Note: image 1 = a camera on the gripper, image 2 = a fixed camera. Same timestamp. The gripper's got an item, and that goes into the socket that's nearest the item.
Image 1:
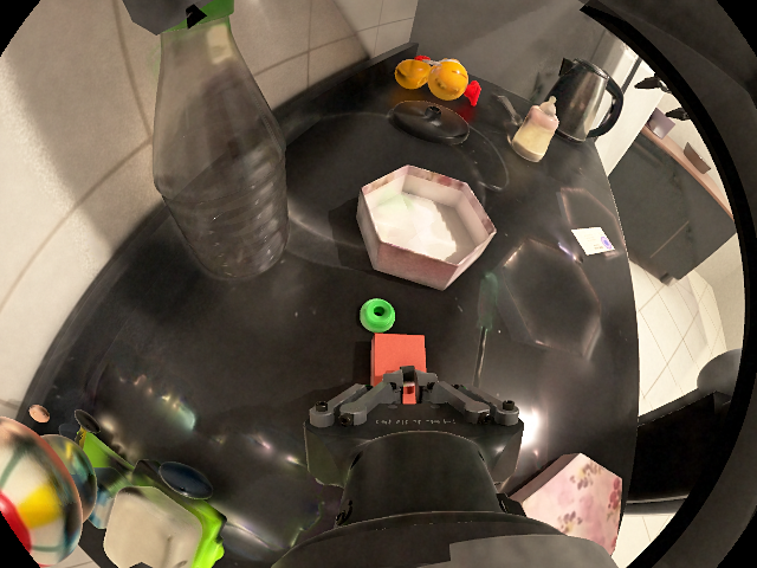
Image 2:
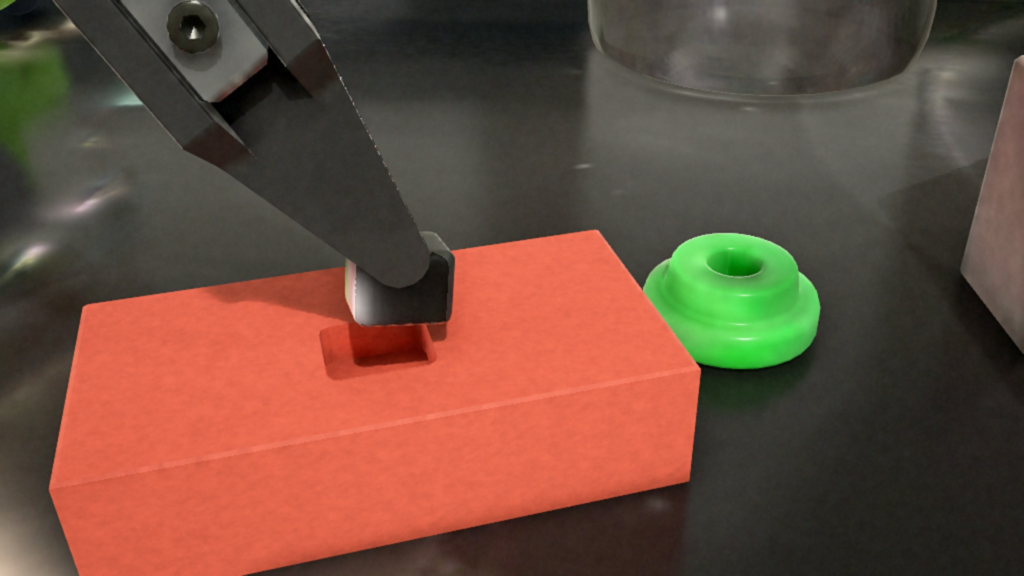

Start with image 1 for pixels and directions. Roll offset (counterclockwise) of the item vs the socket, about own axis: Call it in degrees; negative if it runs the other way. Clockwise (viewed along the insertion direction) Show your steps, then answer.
Across its leading end, its midline runs from (399, 379) to (414, 378)
Matched to the socket, that would run from (399, 378) to (414, 378)
So it's rolled about 2° counterclockwise
=> 2

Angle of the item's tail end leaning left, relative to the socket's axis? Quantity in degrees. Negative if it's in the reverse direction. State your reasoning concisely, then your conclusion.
Leading end at (407, 378)
10 mm back along its center line: (407, 373)
If it were straight, that would be at (410, 375)
The difference has a component of 2.4 px left
At about 1.27 px/mm, that's 2.4 / 1.27 = 1.9 mm
Its tail end leans asin(1.9 / 10) = 11° that way, so its leading end points right
=> 11

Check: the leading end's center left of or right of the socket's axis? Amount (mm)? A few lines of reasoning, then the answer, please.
Leading end at (407, 378), socket at (405, 384)
Gap along the axis ≈ 5.3 mm
Pushed straight in, it lands at (405, 380)
Its miss has a component of 0.8 px right
Scale that way ≈ 1.21 px/mm
Offset = 0.8 / 1.21 = 0.7 mm
=> right, 0.7 mm

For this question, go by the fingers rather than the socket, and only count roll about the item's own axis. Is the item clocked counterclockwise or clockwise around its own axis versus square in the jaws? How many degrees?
counterclockwise, 5°

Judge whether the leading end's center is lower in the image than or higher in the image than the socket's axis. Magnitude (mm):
higher, 3.4 mm

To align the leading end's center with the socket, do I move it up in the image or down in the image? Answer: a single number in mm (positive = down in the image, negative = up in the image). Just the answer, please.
3.4

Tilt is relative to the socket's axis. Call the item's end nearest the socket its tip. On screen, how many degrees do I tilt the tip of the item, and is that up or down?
8°, up
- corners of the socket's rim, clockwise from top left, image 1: (396, 374), (413, 374), (413, 393), (396, 393)
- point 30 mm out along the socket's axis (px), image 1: (414, 375)
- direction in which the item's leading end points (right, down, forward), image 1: [0.05, 0.64, 0.77]
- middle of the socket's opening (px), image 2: (377, 345)
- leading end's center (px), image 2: (397, 313)
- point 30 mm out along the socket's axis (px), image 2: (356, 158)
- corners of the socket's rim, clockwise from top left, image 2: (317, 328), (421, 311), (439, 362), (327, 382)
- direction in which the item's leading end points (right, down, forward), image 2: [-0.07, 0.94, 0.32]
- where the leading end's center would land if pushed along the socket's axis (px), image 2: (400, 343)

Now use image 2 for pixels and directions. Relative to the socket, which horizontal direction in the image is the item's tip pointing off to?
Left

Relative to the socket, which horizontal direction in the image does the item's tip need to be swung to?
Right

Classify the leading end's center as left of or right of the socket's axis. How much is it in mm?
right, 3.4 mm

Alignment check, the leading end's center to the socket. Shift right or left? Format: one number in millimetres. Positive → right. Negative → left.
-3.4
